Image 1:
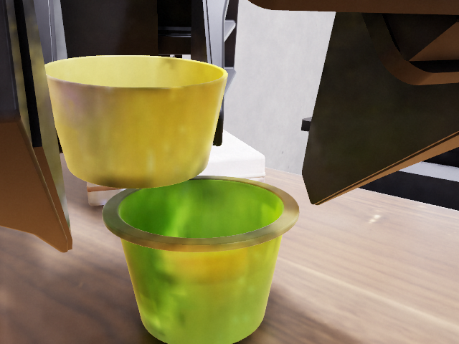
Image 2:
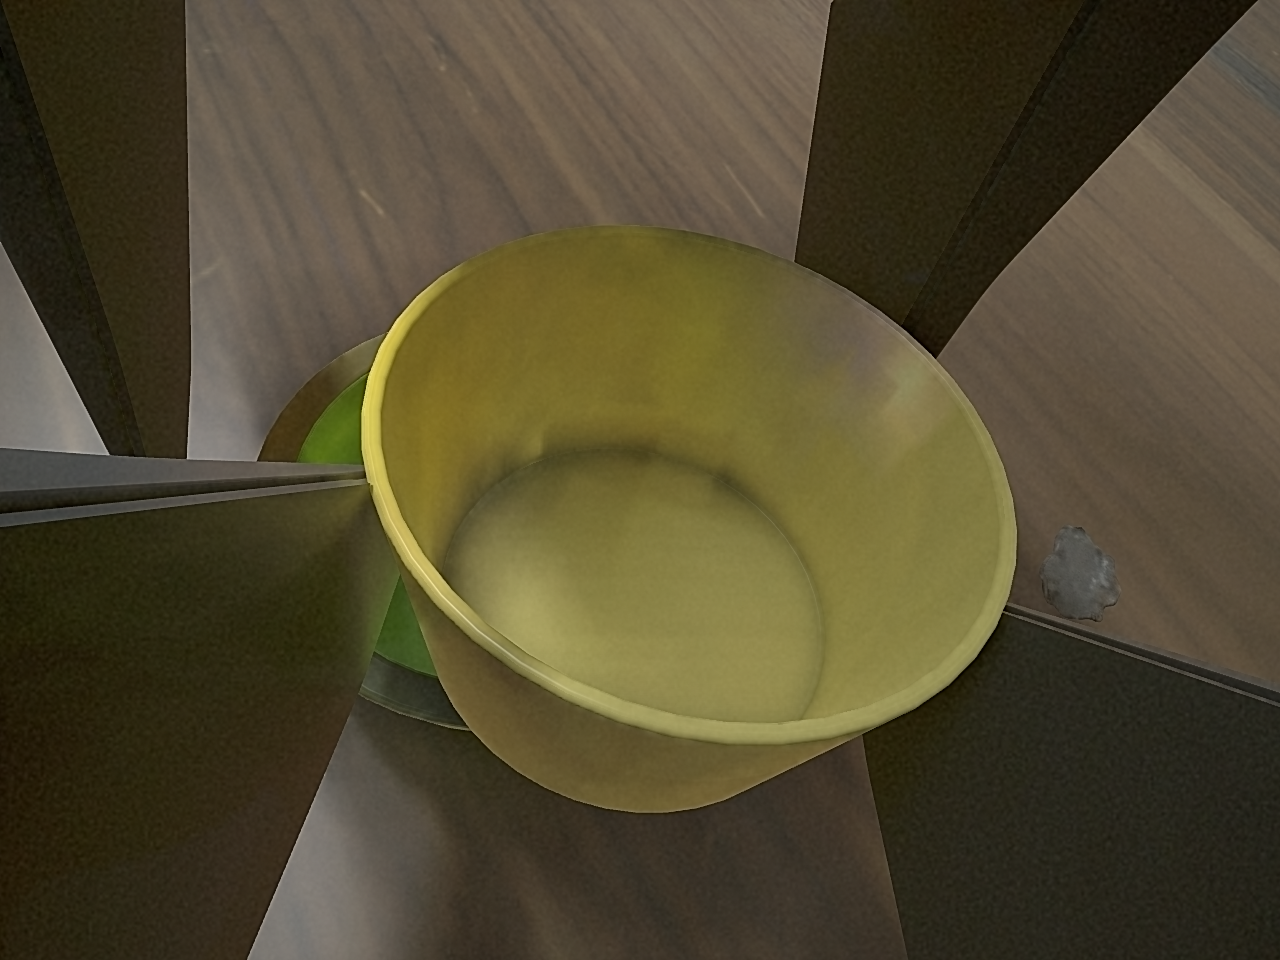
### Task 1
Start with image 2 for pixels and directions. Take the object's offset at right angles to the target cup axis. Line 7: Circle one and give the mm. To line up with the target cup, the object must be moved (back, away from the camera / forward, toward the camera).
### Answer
Back, away from the camera, 14 mm
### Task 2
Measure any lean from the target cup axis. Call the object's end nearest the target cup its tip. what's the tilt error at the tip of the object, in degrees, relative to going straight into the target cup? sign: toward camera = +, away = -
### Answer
+7.2°
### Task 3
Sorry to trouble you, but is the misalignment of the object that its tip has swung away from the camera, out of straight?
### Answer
No
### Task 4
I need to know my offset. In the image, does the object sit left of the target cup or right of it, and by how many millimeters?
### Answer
Right of it, 18 mm
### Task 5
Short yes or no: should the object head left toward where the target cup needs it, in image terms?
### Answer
Yes
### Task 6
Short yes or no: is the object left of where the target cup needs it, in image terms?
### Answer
No
